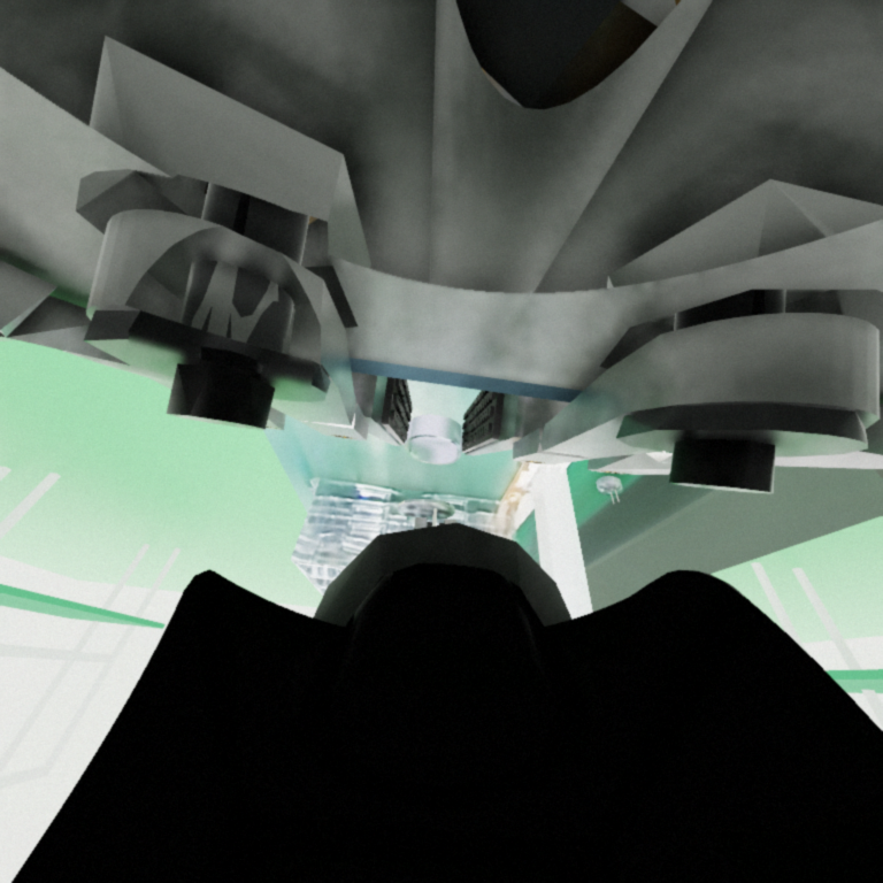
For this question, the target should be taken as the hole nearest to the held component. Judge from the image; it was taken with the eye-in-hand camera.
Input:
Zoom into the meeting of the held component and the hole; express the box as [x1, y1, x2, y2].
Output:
[360, 410, 510, 560]
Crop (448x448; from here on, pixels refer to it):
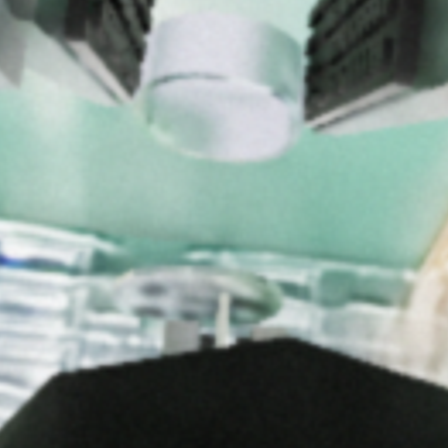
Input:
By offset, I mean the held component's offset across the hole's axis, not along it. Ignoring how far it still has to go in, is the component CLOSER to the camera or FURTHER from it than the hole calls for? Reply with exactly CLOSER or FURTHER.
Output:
FURTHER
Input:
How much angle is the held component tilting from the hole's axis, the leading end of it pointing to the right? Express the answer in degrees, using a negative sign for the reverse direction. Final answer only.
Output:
-4
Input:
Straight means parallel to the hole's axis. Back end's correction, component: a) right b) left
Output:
b
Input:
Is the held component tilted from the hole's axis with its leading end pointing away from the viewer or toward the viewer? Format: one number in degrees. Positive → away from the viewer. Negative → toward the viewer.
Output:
-4
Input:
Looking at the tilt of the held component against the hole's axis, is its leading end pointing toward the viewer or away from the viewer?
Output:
toward
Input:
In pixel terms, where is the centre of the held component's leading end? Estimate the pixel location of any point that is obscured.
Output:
(198,294)
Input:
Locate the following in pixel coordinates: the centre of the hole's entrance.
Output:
(218,119)
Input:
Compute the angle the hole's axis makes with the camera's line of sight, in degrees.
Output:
54 deg
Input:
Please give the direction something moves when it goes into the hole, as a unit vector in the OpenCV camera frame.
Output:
[0.08, -0.79, 0.61]
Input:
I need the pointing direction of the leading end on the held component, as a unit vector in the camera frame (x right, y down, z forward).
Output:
[0.03, -0.83, 0.55]
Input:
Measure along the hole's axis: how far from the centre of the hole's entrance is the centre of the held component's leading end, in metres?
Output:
0.0288 m
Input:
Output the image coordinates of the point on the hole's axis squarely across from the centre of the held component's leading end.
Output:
(197,287)
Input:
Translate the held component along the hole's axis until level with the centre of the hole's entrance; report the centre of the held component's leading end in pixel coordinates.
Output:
(218,126)
